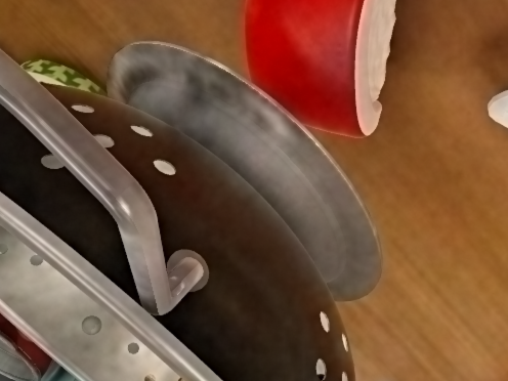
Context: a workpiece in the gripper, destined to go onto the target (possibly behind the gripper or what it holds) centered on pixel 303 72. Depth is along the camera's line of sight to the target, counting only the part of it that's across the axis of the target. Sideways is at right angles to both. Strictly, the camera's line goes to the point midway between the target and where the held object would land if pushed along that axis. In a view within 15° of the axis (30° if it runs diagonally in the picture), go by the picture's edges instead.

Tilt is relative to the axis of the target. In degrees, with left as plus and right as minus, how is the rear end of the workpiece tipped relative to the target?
+6°
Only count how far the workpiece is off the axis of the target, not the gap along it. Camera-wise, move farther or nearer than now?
Farther
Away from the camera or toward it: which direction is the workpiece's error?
Toward the camera.
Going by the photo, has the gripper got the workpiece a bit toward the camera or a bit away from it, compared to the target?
A bit toward the camera, 3.0 mm.
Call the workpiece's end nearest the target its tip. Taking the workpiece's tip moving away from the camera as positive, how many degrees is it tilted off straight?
-9°
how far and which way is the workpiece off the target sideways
2.3 mm right
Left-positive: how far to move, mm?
2.3 mm
